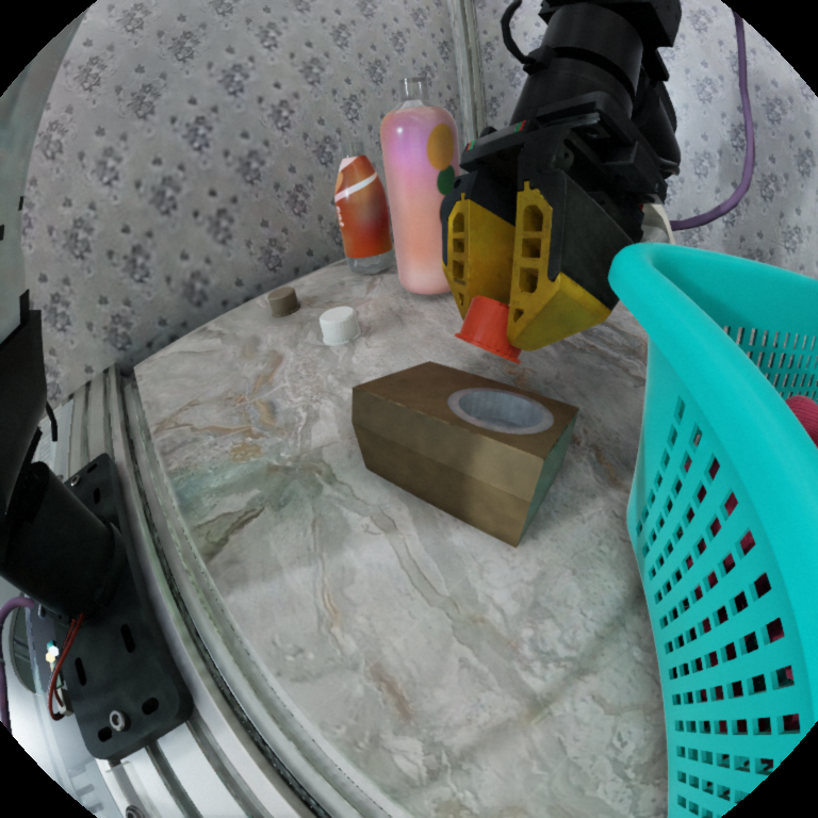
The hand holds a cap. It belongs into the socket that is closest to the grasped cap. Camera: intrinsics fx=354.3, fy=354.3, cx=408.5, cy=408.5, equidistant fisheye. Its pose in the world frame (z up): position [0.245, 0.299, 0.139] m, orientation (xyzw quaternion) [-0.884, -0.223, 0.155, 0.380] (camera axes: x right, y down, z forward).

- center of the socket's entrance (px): (501, 407)
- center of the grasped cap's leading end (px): (487, 349)
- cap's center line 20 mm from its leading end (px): (504, 309)
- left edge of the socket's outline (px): (458, 400)
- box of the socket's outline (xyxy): [458, 391, 543, 428]
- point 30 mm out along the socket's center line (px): (514, 336)
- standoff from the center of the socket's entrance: 0.0173 m
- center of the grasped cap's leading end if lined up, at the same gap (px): (508, 367)
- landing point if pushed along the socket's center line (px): (482, 385)
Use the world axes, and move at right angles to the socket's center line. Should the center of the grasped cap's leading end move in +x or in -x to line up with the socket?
+x
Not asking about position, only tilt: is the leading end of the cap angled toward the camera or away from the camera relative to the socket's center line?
toward
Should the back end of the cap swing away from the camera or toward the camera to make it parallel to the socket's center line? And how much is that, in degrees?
toward, 12°
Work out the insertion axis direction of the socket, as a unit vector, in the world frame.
[0.00, -0.34, -0.94]
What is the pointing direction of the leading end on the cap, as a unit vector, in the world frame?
[-0.17, -0.58, -0.80]
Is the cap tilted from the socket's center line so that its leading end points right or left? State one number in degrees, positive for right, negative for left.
-14
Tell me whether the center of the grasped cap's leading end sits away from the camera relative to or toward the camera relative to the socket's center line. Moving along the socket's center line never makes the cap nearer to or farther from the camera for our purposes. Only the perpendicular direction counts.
away
